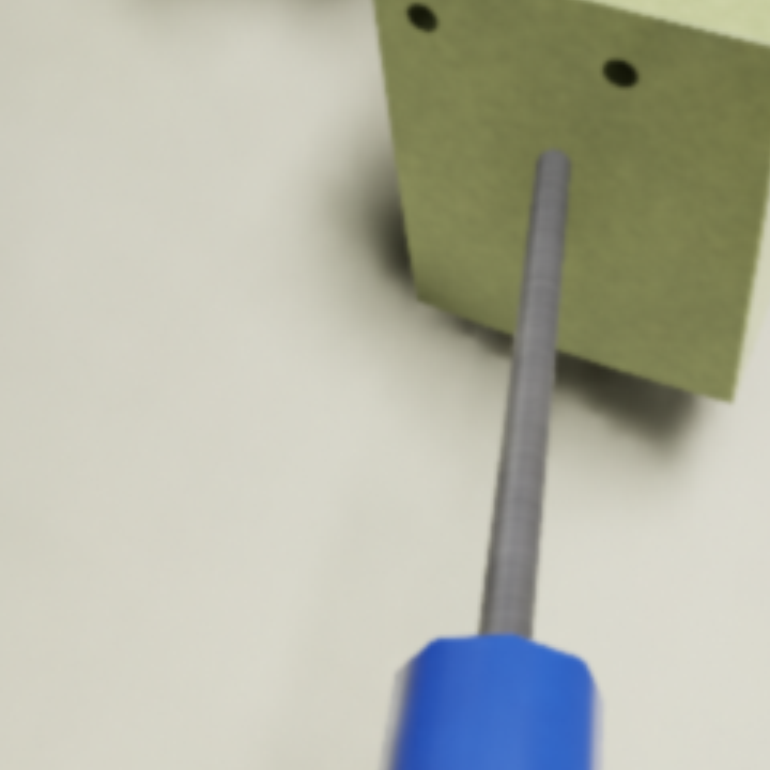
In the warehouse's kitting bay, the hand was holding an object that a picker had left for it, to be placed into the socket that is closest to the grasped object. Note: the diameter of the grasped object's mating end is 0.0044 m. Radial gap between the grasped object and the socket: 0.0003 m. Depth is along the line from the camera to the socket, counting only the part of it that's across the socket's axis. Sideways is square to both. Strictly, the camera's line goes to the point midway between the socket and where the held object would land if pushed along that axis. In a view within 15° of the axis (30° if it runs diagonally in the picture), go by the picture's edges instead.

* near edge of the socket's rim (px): (626,62)
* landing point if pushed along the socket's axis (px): (599,78)
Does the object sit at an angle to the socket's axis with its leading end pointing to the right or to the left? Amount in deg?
13 deg left
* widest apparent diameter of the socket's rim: 37 px
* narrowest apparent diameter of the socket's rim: 25 px
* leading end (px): (554,156)
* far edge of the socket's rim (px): (614,84)
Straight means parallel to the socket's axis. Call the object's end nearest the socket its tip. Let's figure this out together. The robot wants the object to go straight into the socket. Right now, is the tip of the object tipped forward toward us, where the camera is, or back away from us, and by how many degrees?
Back away from us, 20 degrees.
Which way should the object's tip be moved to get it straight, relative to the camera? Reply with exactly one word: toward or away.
toward
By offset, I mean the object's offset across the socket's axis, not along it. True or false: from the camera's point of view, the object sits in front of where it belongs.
False
